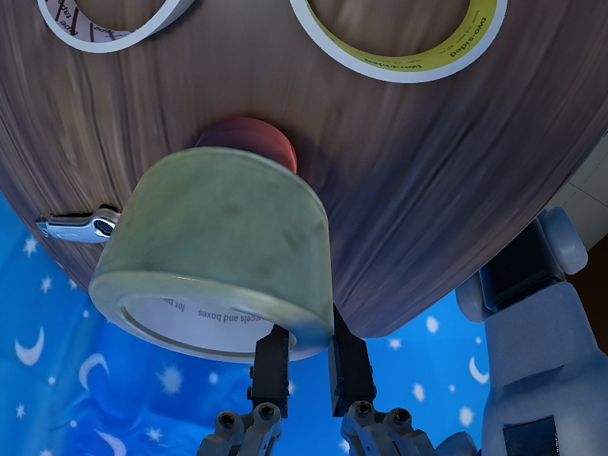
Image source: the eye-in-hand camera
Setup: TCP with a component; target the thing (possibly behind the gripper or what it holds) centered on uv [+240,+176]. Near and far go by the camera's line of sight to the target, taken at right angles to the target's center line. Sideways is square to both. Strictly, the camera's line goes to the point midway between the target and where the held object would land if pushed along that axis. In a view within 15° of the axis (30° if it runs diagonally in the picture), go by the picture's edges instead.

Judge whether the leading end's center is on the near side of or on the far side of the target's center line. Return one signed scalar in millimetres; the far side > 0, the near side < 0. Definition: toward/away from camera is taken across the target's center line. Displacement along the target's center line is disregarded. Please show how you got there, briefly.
Leading end at (227, 229), target at (240, 176)
Gap along the axis ≈ 32.4 mm
Pushed straight on, it lands at (237, 190)
Its miss has a component of 13.8 px to the far side
Scale that way ≈ 1.11 px/mm
Offset = 13.8 / 1.11 = 12.4 mm
Answer: 12.4
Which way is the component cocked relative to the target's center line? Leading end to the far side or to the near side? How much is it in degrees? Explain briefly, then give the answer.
If it were straight, the component would be seen about 54° from end-on
It's seen about 52° from end-on
Its back end leans 54 - 52 = 2° to the near side, so its leading end points to the far side
Answer: far side, 2°
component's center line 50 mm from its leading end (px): (211, 309)
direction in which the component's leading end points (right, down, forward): [0.01, -0.77, 0.64]
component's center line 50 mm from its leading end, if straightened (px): (210, 310)
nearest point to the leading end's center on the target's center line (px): (230, 216)
